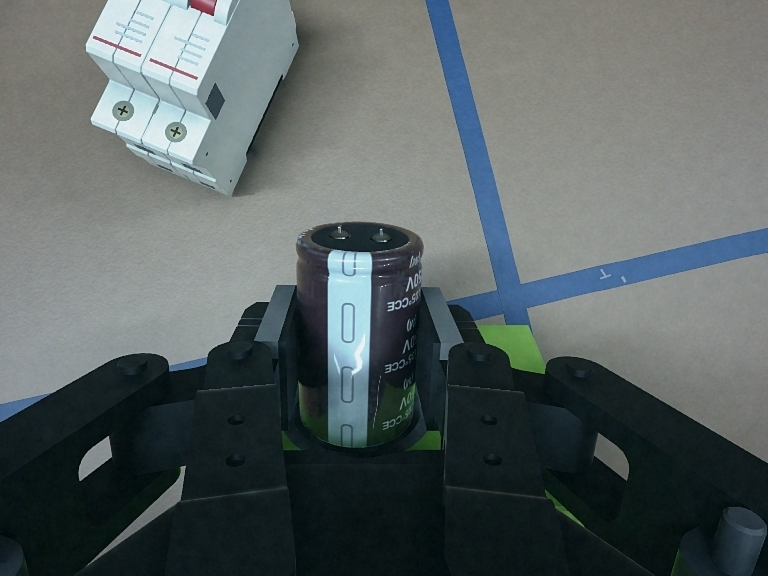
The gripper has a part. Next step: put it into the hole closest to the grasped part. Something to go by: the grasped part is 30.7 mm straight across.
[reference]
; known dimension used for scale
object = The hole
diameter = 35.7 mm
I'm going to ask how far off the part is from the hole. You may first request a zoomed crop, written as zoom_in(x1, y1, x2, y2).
zoom_in(200, 186, 590, 576)
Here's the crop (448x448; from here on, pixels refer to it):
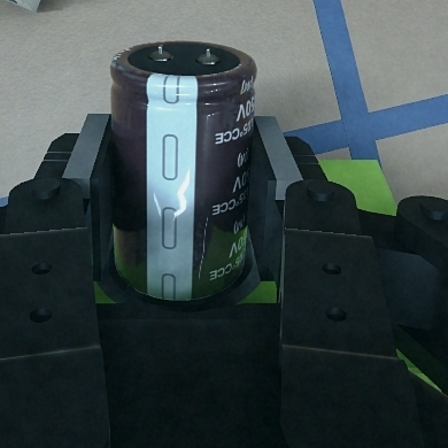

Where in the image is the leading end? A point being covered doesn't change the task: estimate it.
(179, 262)

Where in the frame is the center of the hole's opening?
(180, 255)

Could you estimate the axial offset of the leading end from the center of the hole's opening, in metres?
0.002

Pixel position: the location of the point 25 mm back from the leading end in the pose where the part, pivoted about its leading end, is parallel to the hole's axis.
(175, 172)

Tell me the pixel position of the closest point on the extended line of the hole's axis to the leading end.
(180, 249)

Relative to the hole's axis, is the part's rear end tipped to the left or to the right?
right

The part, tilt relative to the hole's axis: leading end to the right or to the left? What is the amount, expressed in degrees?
3 degrees left

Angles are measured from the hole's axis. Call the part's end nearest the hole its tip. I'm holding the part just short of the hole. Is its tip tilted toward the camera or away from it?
Toward the camera.

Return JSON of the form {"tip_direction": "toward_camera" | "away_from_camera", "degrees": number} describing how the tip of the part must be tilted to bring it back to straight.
{"tip_direction": "away_from_camera", "degrees": 5}

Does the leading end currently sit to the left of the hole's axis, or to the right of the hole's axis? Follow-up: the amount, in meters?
0.000 m

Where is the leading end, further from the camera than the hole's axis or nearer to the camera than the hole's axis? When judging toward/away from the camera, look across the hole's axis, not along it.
nearer
